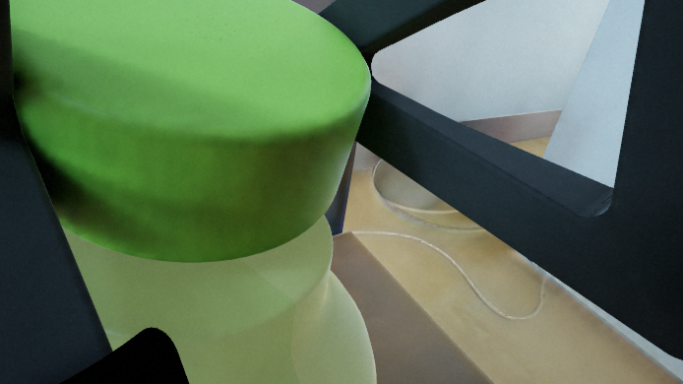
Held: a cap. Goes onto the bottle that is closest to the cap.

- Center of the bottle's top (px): (202, 230)
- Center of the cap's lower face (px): (200, 151)
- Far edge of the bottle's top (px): (200, 163)
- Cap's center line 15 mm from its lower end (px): (206, 73)
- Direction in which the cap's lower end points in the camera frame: [-0.31, 0.73, 0.61]
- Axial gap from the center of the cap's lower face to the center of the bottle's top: 7 mm
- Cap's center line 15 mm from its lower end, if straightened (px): (197, 65)
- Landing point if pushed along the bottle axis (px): (201, 187)
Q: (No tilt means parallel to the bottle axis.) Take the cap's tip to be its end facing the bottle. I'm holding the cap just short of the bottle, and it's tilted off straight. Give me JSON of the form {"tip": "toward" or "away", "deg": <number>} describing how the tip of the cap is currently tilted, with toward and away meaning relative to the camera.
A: {"tip": "away", "deg": 10}
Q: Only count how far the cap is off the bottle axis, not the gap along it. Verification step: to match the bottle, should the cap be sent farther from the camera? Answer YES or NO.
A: NO
